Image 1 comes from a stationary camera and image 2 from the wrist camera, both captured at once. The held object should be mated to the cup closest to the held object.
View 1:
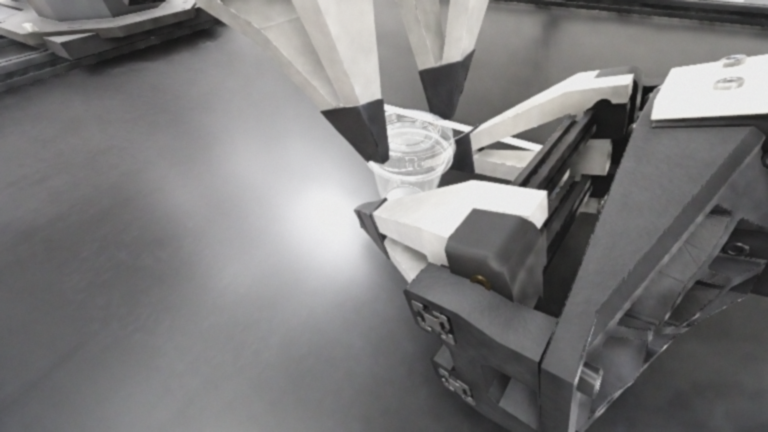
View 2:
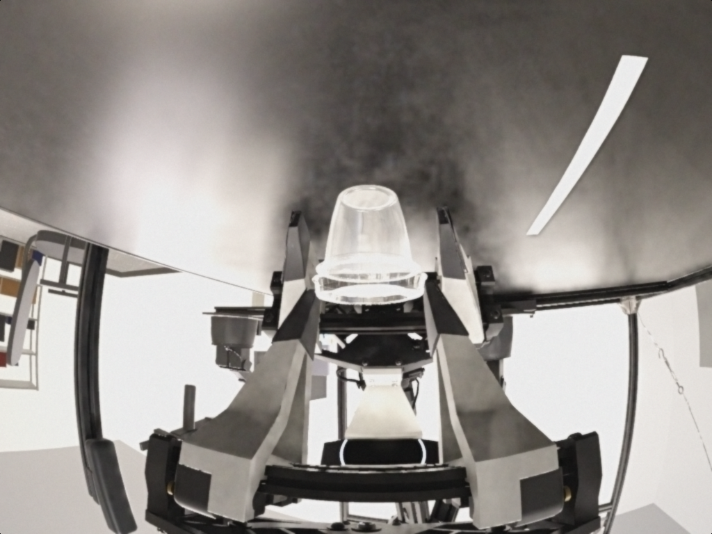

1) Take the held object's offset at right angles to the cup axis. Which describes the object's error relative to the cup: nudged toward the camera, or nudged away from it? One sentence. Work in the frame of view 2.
It's nudged toward the camera.
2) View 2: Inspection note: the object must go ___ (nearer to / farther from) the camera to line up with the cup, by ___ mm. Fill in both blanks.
Farther from, 2 mm
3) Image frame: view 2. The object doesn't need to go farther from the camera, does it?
Yes, it does.
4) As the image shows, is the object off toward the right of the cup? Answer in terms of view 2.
Yes
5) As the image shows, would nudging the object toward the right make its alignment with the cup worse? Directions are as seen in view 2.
Yes
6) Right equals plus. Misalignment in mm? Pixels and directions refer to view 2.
1 mm
